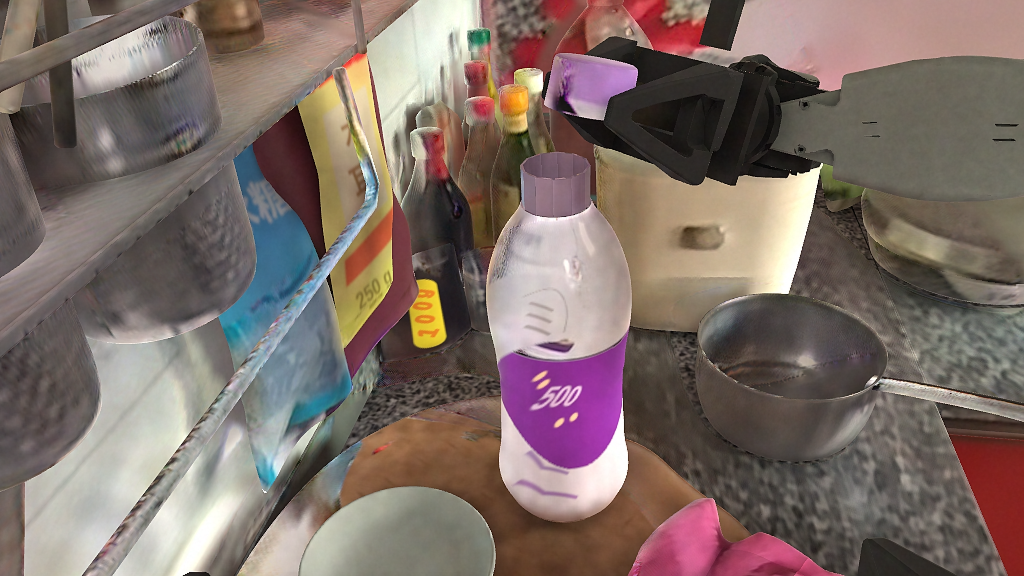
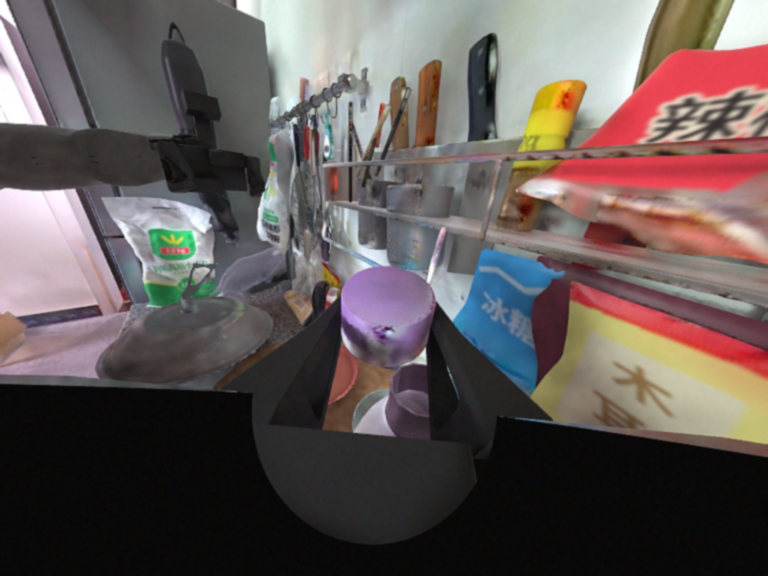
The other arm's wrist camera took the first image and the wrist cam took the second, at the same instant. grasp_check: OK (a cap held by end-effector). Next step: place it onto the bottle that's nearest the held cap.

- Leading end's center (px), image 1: (586, 111)
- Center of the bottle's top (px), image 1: (555, 165)
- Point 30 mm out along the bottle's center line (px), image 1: (554, 117)
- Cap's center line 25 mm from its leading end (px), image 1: (595, 66)
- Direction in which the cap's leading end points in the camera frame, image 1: [-0.16, 0.92, 0.37]
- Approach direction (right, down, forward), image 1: [0.04, 0.85, 0.53]
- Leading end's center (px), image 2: (385, 328)
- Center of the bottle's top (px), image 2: (423, 386)
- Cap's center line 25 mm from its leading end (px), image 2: (388, 295)
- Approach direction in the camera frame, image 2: [-0.08, 0.91, 0.41]
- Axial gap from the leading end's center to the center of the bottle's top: 41 mm
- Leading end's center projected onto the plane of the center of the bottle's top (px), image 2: (379, 381)
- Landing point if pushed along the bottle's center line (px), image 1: (586, 178)
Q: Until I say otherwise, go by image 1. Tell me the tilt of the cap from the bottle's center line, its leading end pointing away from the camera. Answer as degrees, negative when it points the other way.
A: -11
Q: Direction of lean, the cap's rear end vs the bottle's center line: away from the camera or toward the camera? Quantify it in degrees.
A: Away, 11°
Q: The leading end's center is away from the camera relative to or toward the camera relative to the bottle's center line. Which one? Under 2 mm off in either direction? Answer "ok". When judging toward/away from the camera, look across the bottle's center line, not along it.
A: Toward
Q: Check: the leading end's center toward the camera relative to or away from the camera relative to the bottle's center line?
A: Toward
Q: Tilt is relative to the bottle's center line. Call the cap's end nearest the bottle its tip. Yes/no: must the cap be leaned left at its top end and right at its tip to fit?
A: yes
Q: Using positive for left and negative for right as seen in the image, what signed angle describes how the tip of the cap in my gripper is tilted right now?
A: 11°
